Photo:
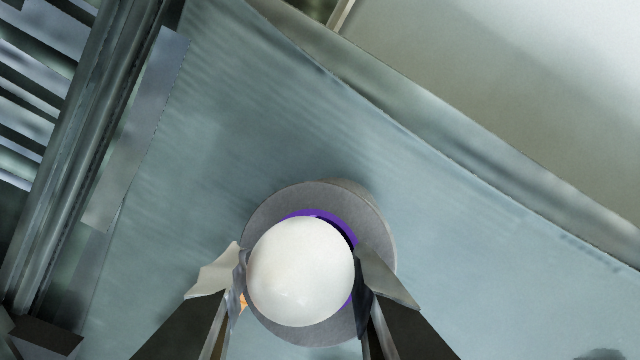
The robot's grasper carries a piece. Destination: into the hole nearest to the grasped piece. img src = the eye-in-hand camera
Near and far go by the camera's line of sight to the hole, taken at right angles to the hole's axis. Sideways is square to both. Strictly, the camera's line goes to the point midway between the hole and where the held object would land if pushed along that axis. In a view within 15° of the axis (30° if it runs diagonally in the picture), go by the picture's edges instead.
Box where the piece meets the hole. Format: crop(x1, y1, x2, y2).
crop(240, 150, 420, 330)
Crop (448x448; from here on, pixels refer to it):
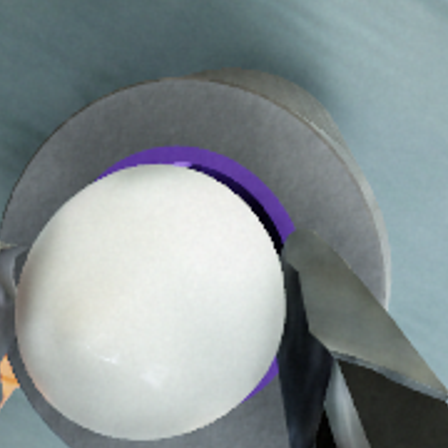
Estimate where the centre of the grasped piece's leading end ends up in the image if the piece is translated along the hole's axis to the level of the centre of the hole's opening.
(189, 280)
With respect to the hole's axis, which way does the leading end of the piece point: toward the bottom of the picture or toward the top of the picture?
up
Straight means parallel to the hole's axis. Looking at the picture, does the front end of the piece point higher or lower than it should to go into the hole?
higher
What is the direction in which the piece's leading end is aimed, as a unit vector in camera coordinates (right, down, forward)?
[0.24, 0.08, 0.97]
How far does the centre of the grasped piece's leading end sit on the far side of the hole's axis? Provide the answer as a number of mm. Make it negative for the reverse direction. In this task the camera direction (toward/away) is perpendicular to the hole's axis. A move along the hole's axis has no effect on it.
-2.1
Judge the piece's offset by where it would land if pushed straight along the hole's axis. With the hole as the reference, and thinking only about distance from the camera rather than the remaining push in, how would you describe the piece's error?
Closer to the camera than the target
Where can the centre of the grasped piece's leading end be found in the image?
(161, 291)
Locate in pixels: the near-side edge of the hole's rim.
(283, 237)
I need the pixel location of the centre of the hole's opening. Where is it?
(176, 278)
